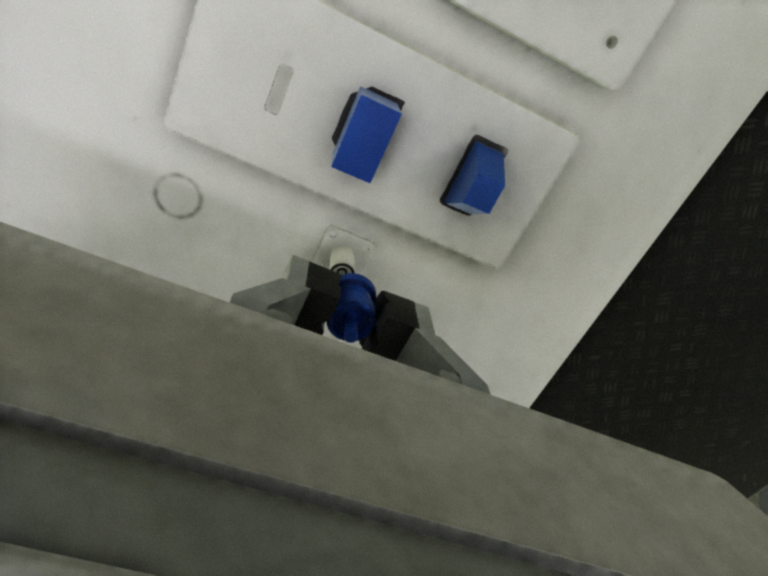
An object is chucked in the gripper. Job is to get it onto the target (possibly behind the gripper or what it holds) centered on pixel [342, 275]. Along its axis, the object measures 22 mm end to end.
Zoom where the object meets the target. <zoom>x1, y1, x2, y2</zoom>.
<zoom>270, 230, 390, 350</zoom>
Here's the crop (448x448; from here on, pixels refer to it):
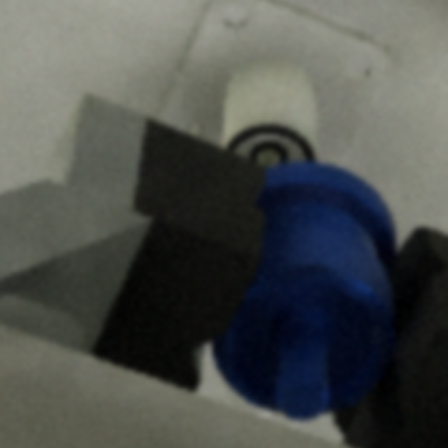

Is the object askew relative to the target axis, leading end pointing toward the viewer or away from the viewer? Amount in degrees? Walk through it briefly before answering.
If it were straight, the object would be seen about 29° from end-on
It's seen about 31° from end-on
Its tail end leans 31 - 29 = 2° away from the viewer, so its leading end points toward the viewer
Answer: 2 degrees toward

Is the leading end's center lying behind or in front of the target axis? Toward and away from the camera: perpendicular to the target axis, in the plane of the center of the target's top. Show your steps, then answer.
Leading end at (304, 238), target at (268, 169)
Gap along the axis ≈ 16.4 mm
Pushed straight on, it lands at (303, 147)
Its miss has a component of 23.2 px toward the viewer
Scale that way ≈ 10.3 px/mm
Offset = 23.2 / 10.3 = 2.3 mm
Answer: in front
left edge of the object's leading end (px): (211, 237)
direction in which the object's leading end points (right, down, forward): [-0.04, -0.51, 0.86]
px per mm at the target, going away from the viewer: 10.2
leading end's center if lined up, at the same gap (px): (266, 263)
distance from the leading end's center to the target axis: 3.8 mm
